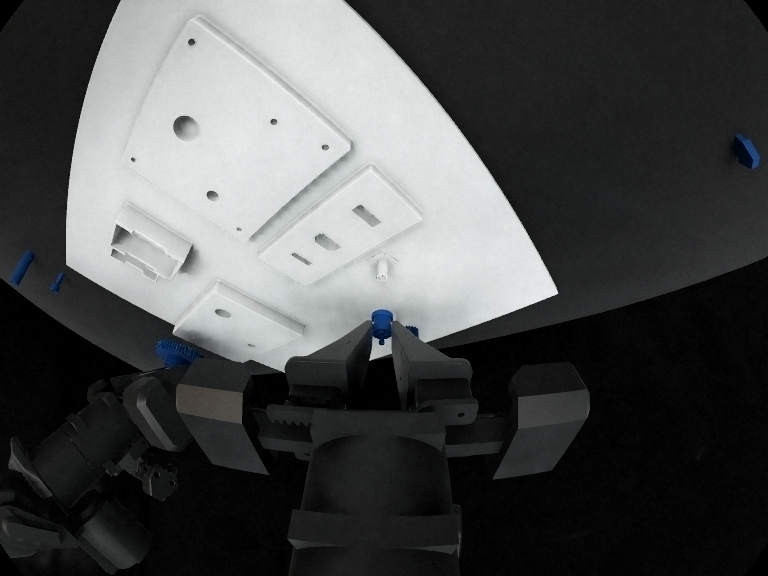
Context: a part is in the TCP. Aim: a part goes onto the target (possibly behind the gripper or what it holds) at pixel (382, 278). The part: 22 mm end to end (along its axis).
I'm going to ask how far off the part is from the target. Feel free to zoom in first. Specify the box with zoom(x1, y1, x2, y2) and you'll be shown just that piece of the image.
zoom(300, 230, 430, 360)
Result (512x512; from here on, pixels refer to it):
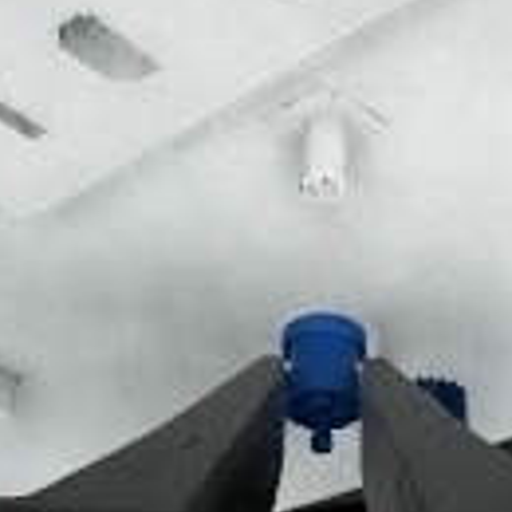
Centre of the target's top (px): (323, 189)
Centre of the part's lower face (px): (324, 335)
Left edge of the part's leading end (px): (281, 334)
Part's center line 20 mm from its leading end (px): (321, 439)
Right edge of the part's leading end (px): (367, 336)
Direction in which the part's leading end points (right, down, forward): [0.02, -0.78, 0.62]
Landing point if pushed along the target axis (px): (327, 189)
